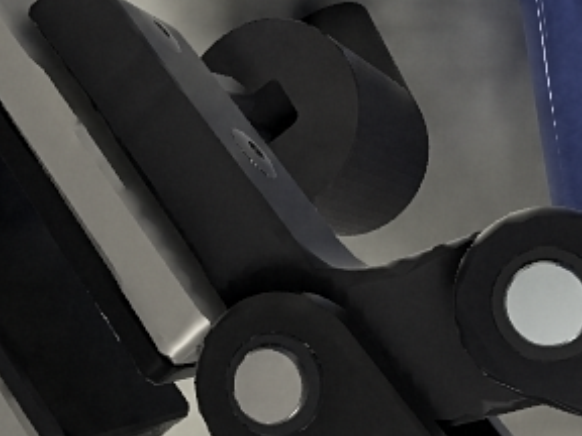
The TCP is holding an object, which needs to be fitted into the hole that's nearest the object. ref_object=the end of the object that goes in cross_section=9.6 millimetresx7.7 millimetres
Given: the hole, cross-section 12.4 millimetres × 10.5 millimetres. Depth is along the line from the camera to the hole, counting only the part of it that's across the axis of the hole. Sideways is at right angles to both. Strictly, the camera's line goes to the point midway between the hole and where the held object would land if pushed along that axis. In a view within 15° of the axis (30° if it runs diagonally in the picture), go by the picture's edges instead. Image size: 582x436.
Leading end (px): (231, 105)
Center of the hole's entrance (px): (263, 116)
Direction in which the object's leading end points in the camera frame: [0.22, -0.03, 0.98]
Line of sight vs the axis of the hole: 28 degrees
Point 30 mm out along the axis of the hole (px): (187, 83)
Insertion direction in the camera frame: [0.41, 0.14, 0.90]
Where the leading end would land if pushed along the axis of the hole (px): (256, 116)

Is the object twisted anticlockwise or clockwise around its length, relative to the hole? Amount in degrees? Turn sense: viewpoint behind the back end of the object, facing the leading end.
18 degrees anticlockwise

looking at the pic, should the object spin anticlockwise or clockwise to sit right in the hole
clockwise

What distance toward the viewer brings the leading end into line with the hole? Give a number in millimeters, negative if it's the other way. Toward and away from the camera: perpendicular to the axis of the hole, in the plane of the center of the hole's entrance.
1.6

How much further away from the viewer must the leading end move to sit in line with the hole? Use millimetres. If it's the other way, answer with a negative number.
-1.6

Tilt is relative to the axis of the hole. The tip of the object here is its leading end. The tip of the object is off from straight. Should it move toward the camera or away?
toward

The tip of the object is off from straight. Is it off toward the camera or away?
away
